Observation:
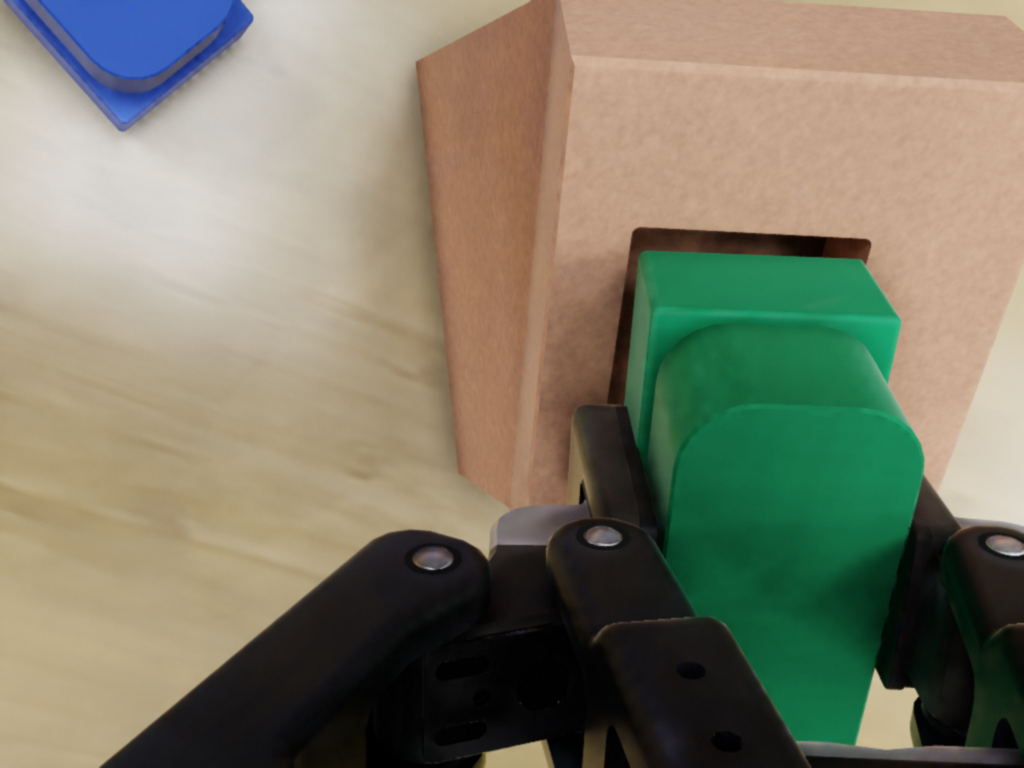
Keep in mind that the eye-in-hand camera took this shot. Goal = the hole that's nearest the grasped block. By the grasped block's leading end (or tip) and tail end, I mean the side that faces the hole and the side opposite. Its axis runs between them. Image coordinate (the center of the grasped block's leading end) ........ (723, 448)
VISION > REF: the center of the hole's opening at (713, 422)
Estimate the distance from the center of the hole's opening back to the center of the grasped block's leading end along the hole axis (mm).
4.4 mm

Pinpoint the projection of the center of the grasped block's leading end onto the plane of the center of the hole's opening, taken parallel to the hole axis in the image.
(718, 430)

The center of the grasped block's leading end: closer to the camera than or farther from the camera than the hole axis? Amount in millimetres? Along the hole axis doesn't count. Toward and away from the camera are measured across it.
Farther, 1.7 mm

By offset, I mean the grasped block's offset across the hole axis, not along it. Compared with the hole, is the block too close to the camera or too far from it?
Too far

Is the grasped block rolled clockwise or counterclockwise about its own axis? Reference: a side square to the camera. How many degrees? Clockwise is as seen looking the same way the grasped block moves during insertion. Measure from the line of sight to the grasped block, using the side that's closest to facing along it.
Clockwise, 20.0°

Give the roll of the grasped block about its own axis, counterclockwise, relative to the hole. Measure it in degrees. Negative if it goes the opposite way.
1.9

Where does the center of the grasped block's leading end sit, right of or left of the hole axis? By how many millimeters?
Right, 0.5 mm

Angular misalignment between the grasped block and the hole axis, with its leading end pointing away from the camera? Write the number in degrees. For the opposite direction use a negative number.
6.7

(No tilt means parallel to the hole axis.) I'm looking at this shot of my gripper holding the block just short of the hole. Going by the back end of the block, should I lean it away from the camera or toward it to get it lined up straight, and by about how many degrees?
Away from the camera, 6.7°
